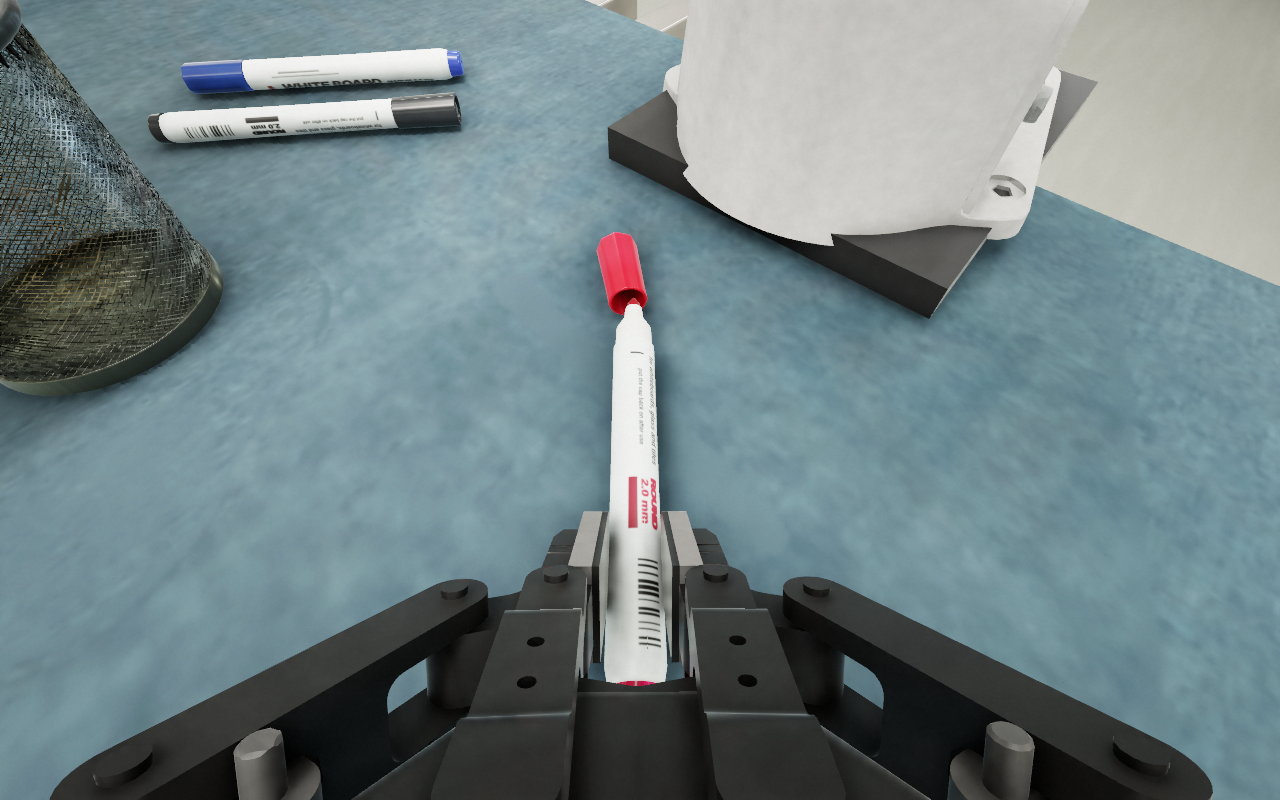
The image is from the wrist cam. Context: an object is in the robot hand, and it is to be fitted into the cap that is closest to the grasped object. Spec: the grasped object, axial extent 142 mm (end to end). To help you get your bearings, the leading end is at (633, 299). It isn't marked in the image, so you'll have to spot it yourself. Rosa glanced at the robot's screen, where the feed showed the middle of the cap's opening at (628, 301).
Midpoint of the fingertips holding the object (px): (635, 556)
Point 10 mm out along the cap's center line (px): (632, 320)
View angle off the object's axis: 43 degrees
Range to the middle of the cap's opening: 22.4 cm
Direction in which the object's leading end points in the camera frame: [-0.01, -0.80, 0.61]
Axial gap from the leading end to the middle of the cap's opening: 1.4 mm
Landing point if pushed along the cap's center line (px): (632, 296)
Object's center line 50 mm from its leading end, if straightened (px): (657, 405)

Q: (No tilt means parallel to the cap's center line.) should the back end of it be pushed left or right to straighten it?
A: right

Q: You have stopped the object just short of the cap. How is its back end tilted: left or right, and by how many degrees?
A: Left, 8°

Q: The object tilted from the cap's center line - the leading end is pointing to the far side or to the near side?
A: Far side

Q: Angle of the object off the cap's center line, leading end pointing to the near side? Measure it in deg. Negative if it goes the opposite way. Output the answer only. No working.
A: -4

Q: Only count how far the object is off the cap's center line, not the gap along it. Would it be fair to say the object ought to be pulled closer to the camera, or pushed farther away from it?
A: pushed

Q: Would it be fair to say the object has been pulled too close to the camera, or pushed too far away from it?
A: pulled
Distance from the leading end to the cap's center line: 3.1 mm
